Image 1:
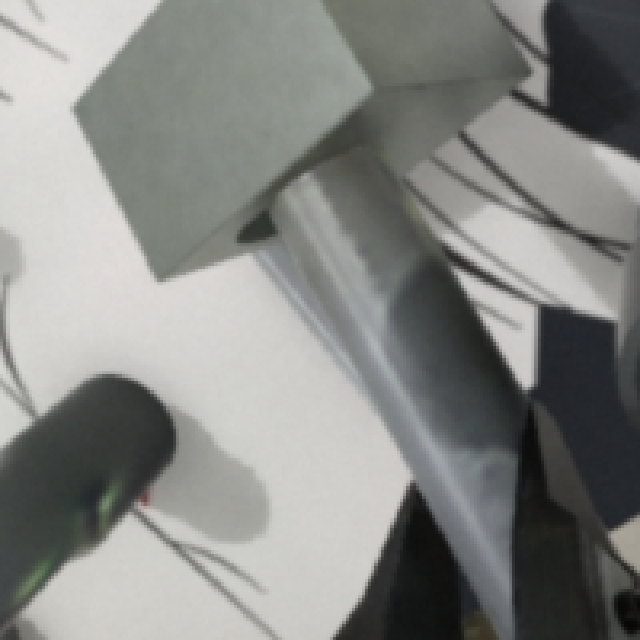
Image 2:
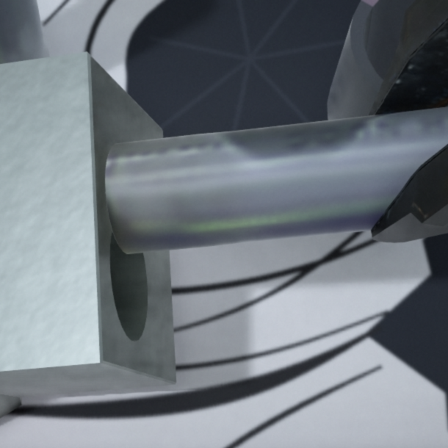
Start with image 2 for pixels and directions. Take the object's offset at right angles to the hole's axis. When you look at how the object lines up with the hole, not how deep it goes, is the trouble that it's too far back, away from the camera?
No

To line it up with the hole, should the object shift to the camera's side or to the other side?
the other side

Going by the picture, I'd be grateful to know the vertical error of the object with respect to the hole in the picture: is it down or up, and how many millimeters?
Up, 18.7 mm
